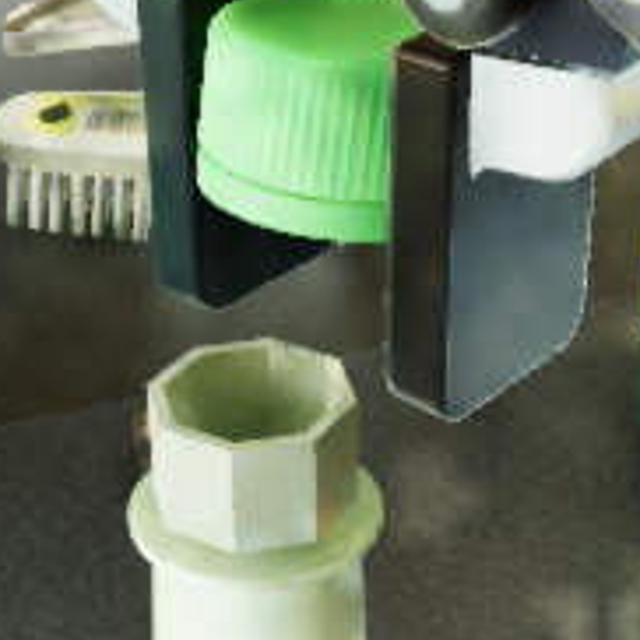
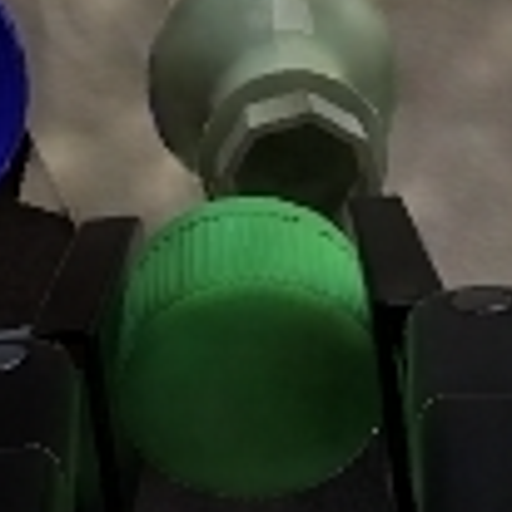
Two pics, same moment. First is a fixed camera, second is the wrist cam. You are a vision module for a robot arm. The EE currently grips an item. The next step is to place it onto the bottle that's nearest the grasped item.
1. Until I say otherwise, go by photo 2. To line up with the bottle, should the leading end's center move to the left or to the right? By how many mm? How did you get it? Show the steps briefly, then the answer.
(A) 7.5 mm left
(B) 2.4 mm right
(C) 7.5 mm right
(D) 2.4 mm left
Leading end at (247, 305), bottle at (301, 191)
Gap along the axis ≈ 23.5 mm
Pushed straight on, it lands at (245, 229)
Its miss has a component of 59.6 px to the left
Scale that way ≈ 7.93 px/mm
Offset = 59.6 / 7.93 = 7.5 mm
=> C

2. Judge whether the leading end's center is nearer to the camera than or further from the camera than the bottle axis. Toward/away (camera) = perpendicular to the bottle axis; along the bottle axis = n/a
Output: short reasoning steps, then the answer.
Photo 2: leading end at (247, 305), bottle at (301, 191)
Photo 1: leading end at (336, 188), bottle at (250, 392)
Let g be the gap along the axis, d the offset away from photo 2's camera, and s the offset to the right in photo 2
s ≈ -7.5 mm
In photo 2 it looks 10.9 mm out along the axis: 0.31 g + 0.95 d + 0.08 s = 10.9
In photo 1 it looks 18.7 mm out along the axis: 0.84 g + 0.39 d + 0.37 s = 18.7
Solving: g = 23.5 mm, d = 4.4 mm
=> Further

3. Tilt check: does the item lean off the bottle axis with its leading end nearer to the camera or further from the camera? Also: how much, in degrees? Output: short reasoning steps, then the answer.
If it were straight, the item would be seen about 24° from end-on
It's seen about 33° from end-on
Its rear end leans 33 - 24 = 9° further from the camera, so its leading end points nearer to the camera
=> 9° nearer

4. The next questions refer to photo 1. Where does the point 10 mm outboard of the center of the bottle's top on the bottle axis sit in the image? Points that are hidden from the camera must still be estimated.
(248, 305)

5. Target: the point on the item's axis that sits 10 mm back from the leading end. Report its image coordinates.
(348, 85)

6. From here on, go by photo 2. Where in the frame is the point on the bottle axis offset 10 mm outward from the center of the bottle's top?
(306, 217)

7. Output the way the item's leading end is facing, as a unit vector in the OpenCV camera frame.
[-0.02, -0.38, 0.92]

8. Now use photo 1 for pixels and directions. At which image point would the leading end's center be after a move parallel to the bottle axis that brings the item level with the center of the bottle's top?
(336, 401)
